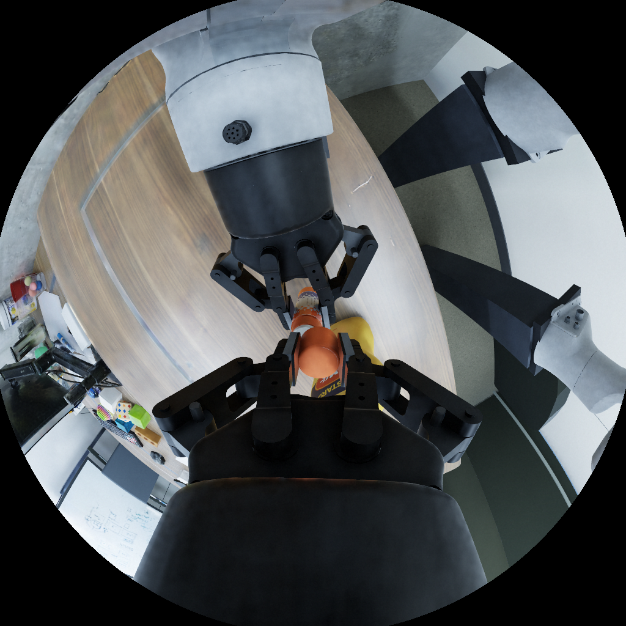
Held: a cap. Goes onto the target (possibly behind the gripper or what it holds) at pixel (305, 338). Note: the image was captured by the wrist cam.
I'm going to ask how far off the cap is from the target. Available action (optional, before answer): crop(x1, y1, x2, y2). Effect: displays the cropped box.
crop(250, 280, 350, 380)
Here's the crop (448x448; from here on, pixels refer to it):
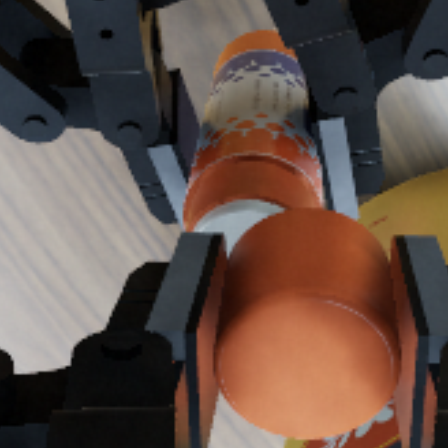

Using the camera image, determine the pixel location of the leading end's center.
(307,281)

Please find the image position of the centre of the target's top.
(248,262)

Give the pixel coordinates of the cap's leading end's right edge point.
(391,285)

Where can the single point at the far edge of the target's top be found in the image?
(246,314)

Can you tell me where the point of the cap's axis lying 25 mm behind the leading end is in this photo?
(307,373)

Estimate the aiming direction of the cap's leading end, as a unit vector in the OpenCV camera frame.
[0.03, -0.41, 0.91]

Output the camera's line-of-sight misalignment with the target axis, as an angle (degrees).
30.9°

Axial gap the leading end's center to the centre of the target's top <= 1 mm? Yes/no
No

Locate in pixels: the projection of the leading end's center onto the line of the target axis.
(243,309)

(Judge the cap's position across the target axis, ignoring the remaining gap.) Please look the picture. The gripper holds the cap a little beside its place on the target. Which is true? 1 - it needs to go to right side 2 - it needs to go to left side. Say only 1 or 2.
2

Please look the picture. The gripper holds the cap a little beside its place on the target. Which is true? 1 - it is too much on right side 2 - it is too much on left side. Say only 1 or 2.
1

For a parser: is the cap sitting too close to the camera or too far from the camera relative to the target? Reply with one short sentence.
It is too close to the camera.
